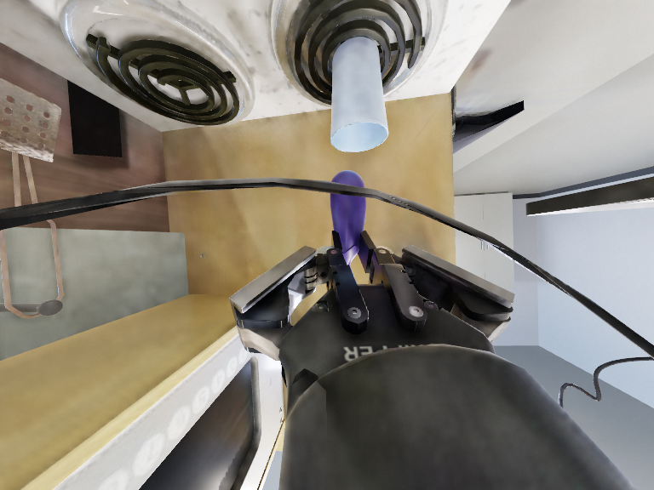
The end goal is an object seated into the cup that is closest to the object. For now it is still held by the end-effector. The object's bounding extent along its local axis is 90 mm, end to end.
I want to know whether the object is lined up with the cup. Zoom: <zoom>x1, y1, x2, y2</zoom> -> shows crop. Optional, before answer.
<zoom>240, 100, 430, 290</zoom>
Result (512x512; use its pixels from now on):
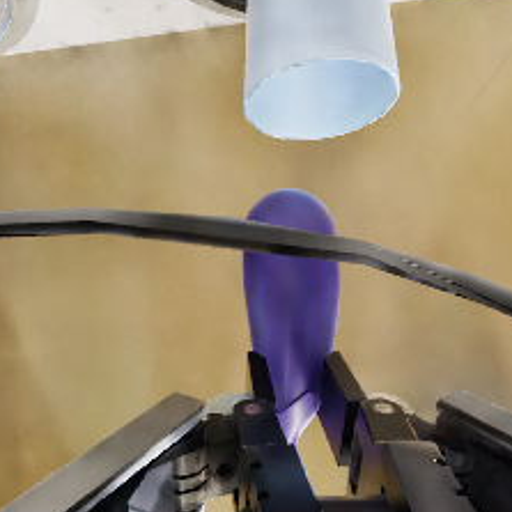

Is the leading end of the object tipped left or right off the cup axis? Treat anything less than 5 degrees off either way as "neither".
neither

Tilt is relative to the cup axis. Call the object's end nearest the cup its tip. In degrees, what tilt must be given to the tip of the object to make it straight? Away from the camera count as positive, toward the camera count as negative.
+6°
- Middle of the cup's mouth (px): (320, 104)
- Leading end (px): (285, 189)
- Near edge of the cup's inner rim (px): (321, 60)
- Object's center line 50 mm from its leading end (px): (292, 345)
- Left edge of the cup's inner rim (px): (247, 114)
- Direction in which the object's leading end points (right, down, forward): [-0.06, -0.99, -0.13]
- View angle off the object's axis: 77 degrees
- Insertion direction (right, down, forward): [-0.05, -1.00, -0.03]
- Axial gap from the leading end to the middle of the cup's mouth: 25.8 mm
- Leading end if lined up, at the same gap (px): (323, 186)
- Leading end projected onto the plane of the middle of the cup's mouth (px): (281, 107)
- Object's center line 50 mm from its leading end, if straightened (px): (293, 345)
